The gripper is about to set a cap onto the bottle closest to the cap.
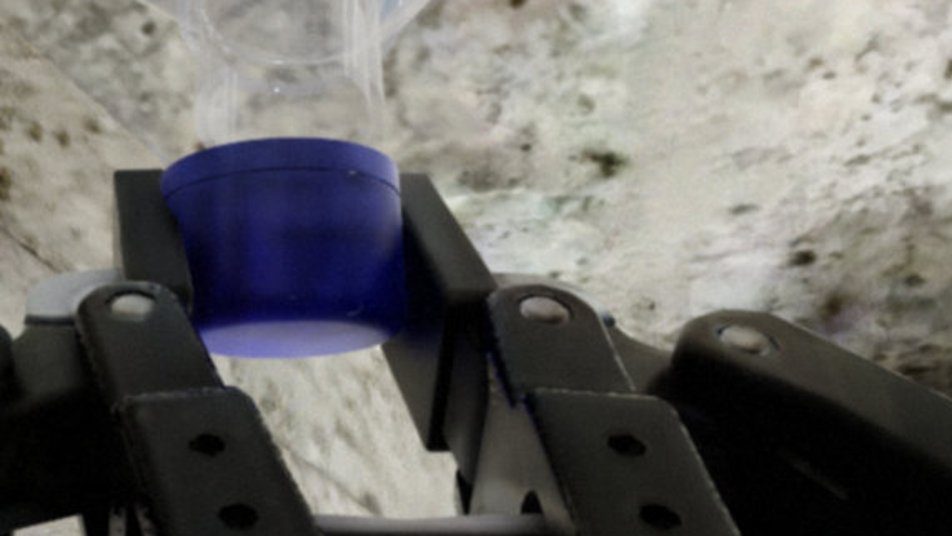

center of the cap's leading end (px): [276, 177]
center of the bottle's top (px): [287, 119]
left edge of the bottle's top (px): [191, 118]
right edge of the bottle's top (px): [385, 119]
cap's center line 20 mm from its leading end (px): [284, 325]
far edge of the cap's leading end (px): [273, 211]
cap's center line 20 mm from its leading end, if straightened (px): [274, 300]
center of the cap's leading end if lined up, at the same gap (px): [287, 153]
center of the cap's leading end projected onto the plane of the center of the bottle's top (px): [277, 142]

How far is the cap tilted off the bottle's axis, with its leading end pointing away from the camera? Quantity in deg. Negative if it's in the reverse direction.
-23

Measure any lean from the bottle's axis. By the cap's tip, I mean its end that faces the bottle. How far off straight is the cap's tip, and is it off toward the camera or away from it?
23°, toward the camera

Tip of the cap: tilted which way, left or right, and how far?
4° to the left

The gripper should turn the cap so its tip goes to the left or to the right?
So the tip goes to the right.

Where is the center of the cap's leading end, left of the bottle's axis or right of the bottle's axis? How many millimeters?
left, 1.3 mm

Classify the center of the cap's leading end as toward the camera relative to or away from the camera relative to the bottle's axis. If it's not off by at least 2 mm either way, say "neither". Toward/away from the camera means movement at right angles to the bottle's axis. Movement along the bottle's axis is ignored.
away

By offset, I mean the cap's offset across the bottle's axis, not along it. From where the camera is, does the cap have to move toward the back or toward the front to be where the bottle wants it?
front
